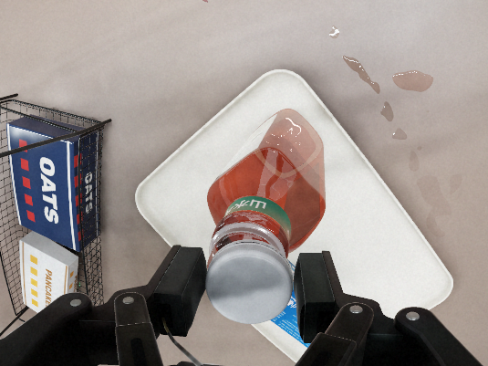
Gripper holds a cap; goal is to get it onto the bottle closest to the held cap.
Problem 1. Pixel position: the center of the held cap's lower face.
[250, 278]
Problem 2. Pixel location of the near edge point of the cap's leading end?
[262, 241]
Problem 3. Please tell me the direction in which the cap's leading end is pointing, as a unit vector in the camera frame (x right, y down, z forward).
[0.00, -0.12, 0.99]
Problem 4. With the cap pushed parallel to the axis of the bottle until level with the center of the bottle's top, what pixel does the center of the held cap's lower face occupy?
[252, 270]
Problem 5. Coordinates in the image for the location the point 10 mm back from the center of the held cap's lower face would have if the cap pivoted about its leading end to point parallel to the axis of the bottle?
[246, 291]
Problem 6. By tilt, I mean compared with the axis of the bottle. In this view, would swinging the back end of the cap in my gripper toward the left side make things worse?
No
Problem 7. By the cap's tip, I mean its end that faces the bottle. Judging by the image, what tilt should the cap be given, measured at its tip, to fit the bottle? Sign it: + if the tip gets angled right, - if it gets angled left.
3°
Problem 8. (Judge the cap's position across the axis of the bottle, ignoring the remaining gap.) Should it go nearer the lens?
No
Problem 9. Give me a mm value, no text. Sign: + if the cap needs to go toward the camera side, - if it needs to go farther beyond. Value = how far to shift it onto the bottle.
-3.4
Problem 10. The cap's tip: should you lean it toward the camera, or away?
toward
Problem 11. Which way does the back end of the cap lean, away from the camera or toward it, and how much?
Toward the camera, 11 degrees.
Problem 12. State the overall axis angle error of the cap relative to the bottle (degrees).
11°
